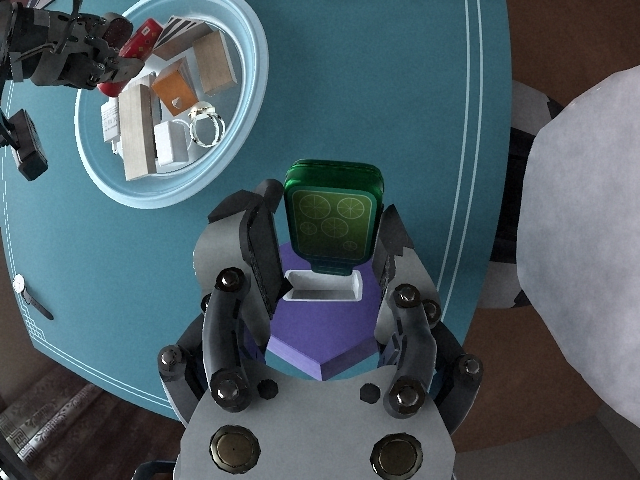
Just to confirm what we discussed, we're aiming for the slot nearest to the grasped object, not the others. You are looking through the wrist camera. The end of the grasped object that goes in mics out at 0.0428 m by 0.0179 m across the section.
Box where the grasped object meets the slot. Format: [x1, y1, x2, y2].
[230, 150, 430, 350]
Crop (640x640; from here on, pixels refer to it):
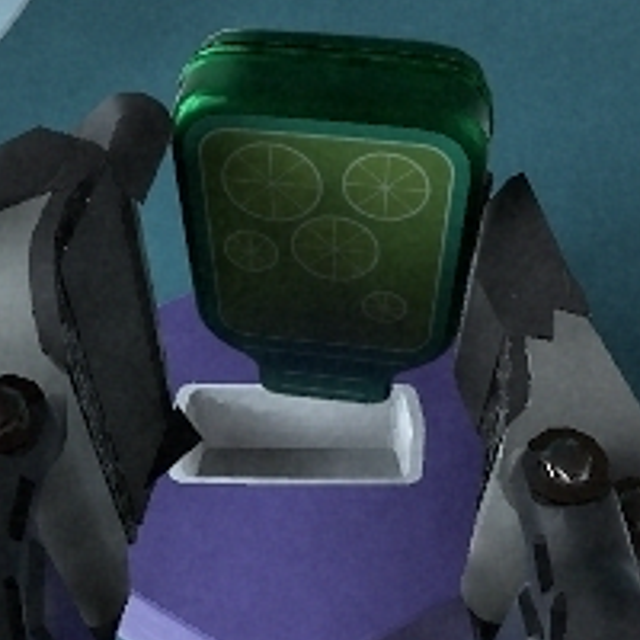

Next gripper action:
Roll the grasped object 7.4 degrees counterclockwise, as seen from its tail end. Move the grasped object 6.7 mm left. Then slide it straight in.

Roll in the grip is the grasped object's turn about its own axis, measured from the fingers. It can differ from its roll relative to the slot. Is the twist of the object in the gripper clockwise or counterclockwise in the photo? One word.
clockwise

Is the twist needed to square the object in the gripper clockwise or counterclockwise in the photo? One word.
counterclockwise

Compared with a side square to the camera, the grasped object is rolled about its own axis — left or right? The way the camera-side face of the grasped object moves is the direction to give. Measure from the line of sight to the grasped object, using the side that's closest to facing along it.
Left
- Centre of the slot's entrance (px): [295, 432]
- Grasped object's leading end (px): [330, 366]
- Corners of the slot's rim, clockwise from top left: [186, 388], [409, 388], [414, 478], [176, 476]
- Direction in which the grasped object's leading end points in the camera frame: [0.03, 0.66, 0.75]
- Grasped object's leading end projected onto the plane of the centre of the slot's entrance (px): [329, 432]
